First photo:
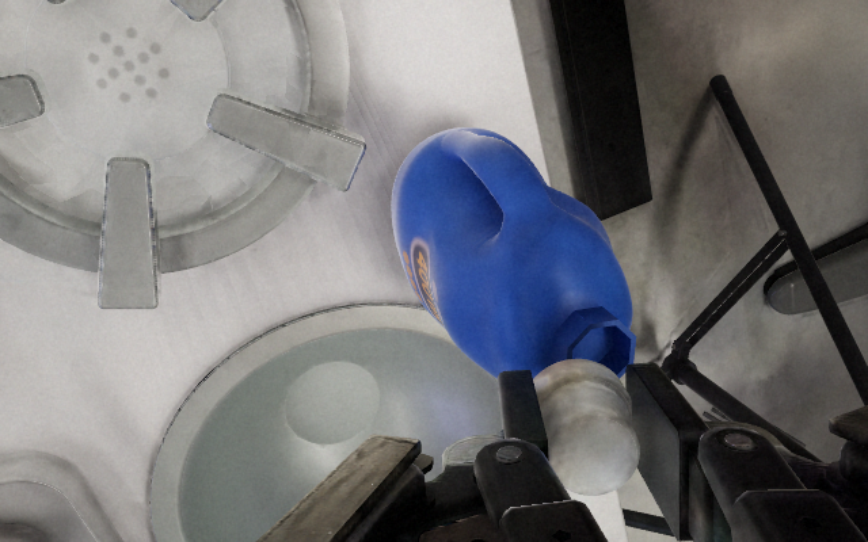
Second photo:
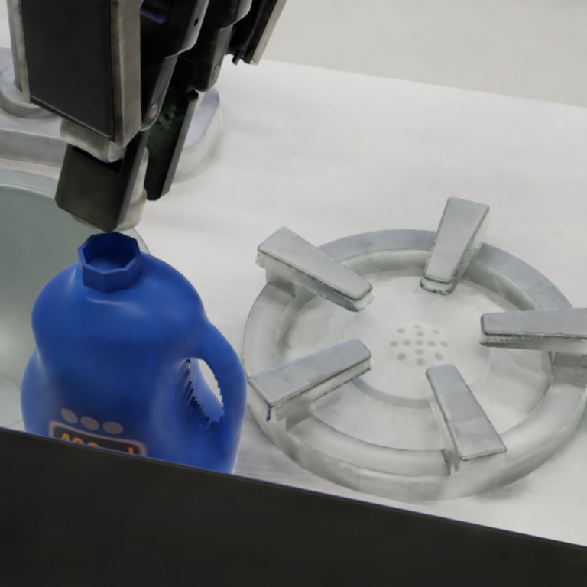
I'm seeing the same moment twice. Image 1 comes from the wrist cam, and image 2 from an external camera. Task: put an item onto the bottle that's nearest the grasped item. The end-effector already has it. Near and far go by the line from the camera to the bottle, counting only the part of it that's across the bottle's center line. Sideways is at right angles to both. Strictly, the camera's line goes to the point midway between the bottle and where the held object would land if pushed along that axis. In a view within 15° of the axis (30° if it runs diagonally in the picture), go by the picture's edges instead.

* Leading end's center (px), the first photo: (574, 406)
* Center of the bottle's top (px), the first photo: (601, 356)
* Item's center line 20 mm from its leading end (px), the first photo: (590, 447)
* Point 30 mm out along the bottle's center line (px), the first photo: (674, 424)
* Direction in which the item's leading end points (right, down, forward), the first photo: [0.02, -0.25, 0.97]
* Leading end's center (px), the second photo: (101, 210)
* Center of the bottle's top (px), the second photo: (109, 252)
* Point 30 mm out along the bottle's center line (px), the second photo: (102, 176)
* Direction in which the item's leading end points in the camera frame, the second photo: [-0.28, 0.82, 0.50]
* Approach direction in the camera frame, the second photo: [-0.01, 0.72, 0.69]
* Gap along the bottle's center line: 5.7 mm
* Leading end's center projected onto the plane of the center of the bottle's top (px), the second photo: (102, 224)
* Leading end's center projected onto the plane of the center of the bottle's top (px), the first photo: (563, 394)
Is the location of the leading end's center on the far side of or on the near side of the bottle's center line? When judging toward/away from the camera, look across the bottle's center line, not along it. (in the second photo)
Far side
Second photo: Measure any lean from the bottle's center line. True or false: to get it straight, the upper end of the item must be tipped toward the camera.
True
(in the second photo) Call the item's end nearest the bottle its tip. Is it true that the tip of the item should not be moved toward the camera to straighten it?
Yes
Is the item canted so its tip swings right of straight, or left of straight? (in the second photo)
Left
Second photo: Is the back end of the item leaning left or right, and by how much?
Right, 17°
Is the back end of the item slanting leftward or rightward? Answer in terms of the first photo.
It slants leftward.
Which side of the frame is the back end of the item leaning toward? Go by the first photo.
Left
